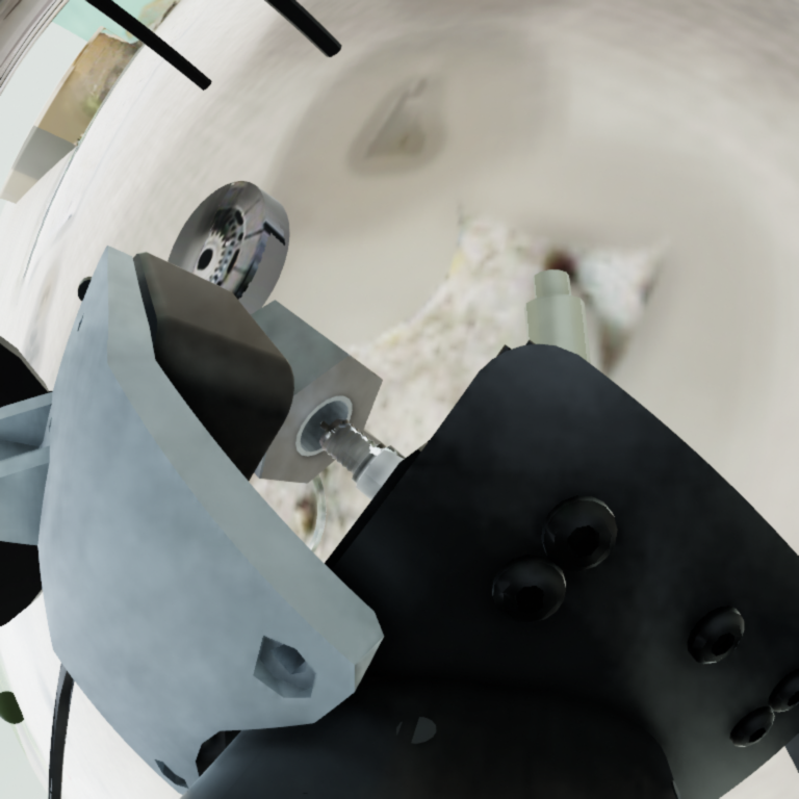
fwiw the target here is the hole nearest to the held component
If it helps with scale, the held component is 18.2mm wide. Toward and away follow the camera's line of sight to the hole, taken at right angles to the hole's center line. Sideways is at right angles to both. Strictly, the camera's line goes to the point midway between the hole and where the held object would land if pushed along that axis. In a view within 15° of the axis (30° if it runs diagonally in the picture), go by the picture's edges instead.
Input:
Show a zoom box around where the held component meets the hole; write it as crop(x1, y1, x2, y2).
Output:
crop(230, 350, 410, 530)
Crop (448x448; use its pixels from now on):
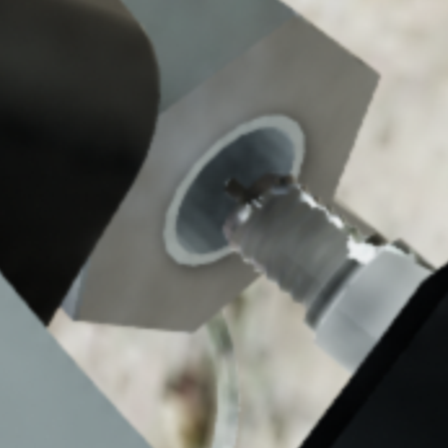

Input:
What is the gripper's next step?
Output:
Tilt the held component's rear end 14° to the near side, pivoting on its leading end. Move the held component 4.4 mm to the far side. Then guide it straight in.

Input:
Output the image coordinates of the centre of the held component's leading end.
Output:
(226, 181)

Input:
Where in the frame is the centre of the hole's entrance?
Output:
(236, 192)

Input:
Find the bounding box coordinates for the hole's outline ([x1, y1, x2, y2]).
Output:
[176, 127, 294, 254]

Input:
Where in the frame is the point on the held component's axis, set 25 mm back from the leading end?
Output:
(365, 297)

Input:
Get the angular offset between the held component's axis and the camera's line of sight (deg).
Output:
73°

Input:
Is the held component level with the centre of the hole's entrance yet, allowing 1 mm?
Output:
Yes

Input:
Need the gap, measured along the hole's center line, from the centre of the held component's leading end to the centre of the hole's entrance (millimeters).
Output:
0.2 mm
